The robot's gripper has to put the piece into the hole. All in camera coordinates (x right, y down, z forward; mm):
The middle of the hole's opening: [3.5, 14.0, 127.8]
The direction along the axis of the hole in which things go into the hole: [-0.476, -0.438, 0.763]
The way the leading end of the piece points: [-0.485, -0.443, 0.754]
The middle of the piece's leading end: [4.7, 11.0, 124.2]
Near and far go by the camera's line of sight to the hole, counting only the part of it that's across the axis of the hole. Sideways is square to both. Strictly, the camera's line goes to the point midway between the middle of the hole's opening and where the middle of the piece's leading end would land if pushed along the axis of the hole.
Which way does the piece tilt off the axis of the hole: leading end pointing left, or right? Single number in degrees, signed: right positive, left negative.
-0.2

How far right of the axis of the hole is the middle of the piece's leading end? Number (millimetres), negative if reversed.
2.8

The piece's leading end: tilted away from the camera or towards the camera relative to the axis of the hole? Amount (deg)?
towards, 0.8°

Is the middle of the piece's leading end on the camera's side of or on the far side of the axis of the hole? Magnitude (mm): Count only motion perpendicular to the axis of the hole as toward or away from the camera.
camera's side, 3.4 mm
